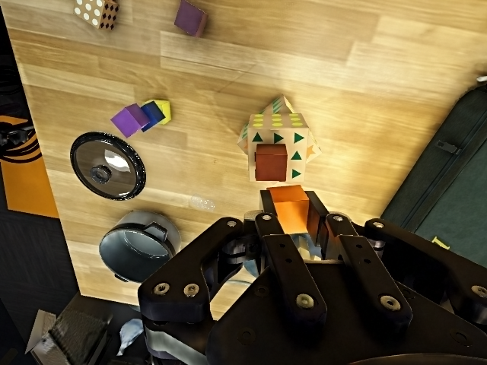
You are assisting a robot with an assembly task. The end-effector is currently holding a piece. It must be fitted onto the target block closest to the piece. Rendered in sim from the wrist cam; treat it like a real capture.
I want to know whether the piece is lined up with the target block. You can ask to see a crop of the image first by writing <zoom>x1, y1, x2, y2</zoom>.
<zoom>210, 120, 340, 250</zoom>
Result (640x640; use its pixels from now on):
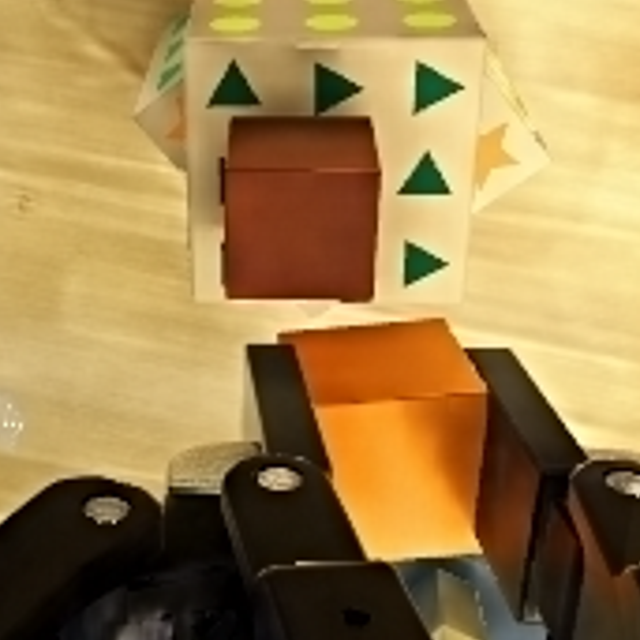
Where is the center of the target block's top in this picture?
(300, 237)
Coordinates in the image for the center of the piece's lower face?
(363, 398)
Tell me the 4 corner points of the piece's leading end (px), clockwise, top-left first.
(277, 330), (445, 316), (445, 462), (286, 476)
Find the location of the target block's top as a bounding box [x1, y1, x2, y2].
[223, 168, 382, 303]
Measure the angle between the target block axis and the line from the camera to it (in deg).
26°
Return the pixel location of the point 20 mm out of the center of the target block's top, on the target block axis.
(302, 294)
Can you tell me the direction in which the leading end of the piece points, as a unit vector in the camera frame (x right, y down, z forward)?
[-0.01, -0.38, 0.93]
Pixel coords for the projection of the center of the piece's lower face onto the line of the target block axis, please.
(302, 310)
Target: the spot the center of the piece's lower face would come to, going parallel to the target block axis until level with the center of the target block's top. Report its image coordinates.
(355, 318)
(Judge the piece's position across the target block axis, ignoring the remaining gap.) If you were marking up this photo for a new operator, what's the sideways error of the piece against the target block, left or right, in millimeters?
Right, 8.3 mm
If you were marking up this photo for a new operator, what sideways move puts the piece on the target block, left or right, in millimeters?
Left, 8.3 mm
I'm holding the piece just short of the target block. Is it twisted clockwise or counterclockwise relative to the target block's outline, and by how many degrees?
Counterclockwise, 4 degrees.
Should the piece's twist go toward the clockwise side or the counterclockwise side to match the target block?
clockwise
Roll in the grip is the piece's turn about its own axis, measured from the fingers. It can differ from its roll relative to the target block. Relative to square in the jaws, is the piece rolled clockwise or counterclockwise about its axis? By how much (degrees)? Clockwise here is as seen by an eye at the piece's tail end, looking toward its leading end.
counterclockwise, 6°
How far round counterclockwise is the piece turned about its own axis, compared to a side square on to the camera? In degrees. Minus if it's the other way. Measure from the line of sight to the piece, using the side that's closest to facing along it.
-16
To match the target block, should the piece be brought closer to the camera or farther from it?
Closer
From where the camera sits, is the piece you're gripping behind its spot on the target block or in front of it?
Behind
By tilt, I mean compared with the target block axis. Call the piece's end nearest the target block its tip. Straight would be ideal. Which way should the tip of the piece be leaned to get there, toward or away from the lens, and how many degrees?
Toward the lens, 6°
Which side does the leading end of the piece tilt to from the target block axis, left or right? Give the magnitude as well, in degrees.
left, 6°
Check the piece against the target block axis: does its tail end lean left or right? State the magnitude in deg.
right, 6°
